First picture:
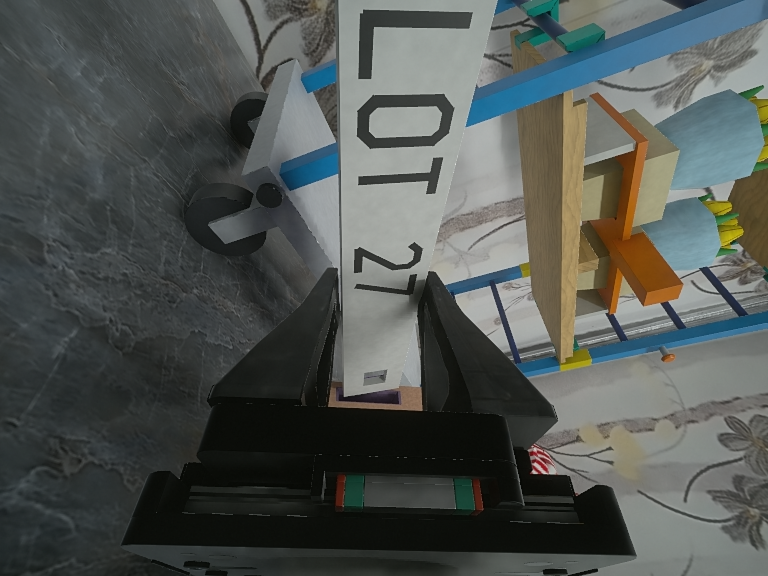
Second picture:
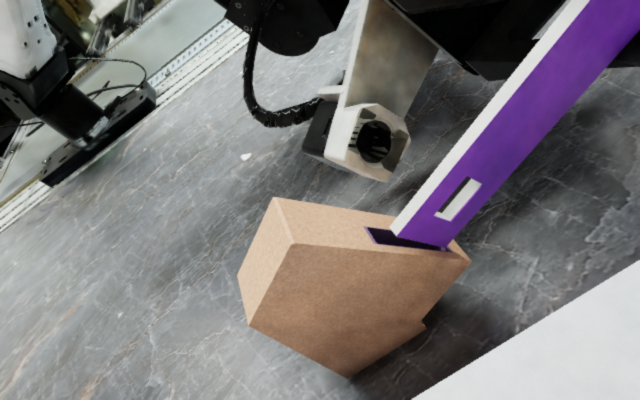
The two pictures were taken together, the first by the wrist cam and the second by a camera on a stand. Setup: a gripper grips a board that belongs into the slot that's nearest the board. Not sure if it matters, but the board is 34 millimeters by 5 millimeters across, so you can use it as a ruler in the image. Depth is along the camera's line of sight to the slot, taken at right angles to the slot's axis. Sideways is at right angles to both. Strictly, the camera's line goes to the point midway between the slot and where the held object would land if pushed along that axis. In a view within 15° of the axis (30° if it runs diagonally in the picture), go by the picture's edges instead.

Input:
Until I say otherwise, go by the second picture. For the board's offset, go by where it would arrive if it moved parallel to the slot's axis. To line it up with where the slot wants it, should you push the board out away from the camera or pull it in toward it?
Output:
Push out

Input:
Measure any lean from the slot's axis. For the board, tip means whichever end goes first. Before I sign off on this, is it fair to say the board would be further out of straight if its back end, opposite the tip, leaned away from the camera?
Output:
Yes

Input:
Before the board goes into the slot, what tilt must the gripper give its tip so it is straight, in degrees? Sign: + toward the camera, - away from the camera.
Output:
-10°

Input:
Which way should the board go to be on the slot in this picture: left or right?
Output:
left

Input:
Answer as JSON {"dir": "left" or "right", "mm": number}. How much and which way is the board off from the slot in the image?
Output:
{"dir": "right", "mm": 2.2}

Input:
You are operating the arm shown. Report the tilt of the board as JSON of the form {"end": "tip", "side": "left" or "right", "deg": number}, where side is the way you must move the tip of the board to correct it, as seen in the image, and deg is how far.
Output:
{"end": "tip", "side": "right", "deg": 4}

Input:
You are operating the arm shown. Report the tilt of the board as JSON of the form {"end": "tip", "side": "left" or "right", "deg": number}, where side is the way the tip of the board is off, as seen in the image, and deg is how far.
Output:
{"end": "tip", "side": "left", "deg": 4}
